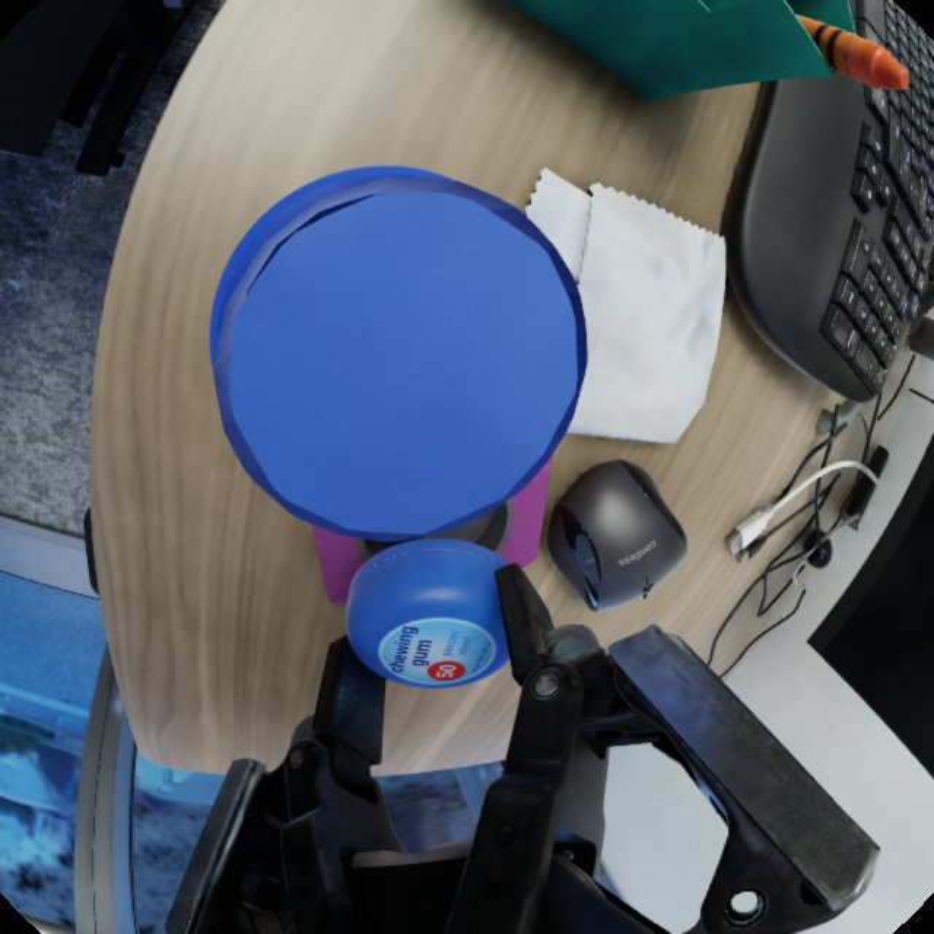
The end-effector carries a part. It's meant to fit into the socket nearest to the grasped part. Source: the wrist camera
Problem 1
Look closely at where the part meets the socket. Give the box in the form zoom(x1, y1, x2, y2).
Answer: zoom(210, 410, 600, 800)
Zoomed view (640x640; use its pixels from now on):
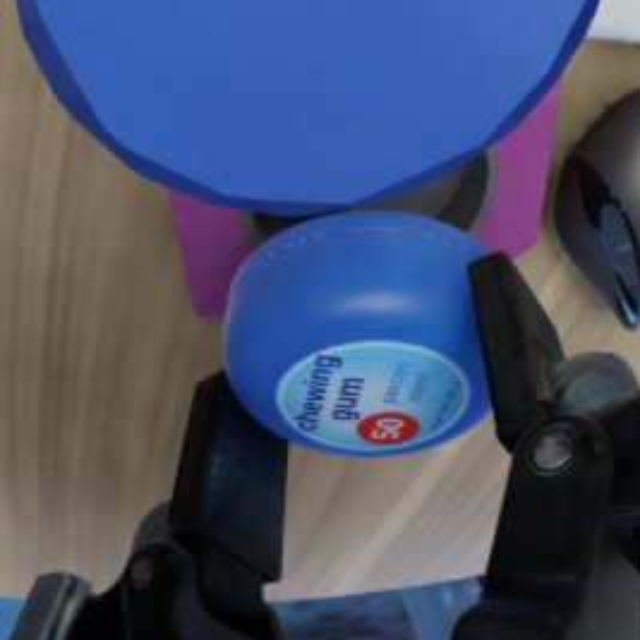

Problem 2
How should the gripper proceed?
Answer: Swing the part's back end 15° right and 5° away from the camera, pivoting on its leading end. Shift the part 10.6 mm right and 3.9 mm away from the camera. Then guide it straight in.
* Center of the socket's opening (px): [374, 201]
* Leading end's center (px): [370, 314]
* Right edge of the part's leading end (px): [508, 279]
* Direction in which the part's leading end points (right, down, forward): [-0.08, -0.49, 0.87]
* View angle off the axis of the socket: 41°
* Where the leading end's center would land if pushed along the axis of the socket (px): [327, 208]
